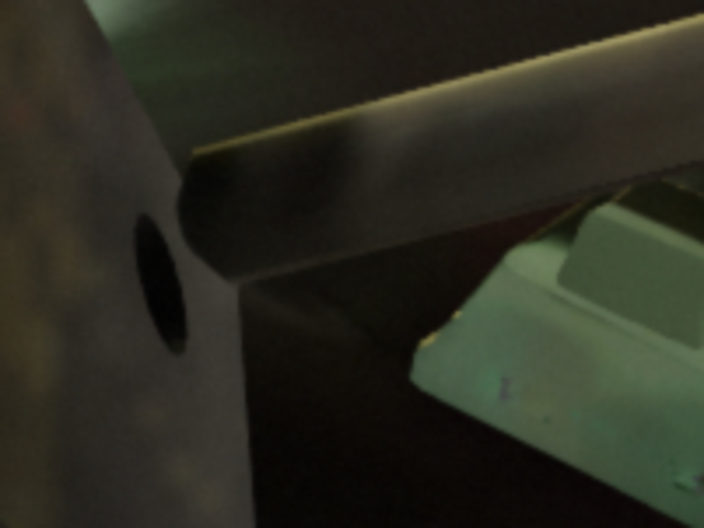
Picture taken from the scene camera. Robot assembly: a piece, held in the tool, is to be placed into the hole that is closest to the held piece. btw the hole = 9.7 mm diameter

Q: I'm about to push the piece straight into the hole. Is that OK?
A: No. Shift the piece 3.4 mm down in the image and 1.5 mm away from the camera. Then push it straight in.
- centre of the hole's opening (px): (161, 285)
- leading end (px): (186, 224)
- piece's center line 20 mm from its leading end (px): (486, 147)
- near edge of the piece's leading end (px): (171, 227)
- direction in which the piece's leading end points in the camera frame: [-0.96, 0.22, 0.15]

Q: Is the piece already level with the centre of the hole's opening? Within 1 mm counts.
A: no
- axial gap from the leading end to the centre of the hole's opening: 3.1 mm
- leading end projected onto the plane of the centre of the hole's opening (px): (142, 236)
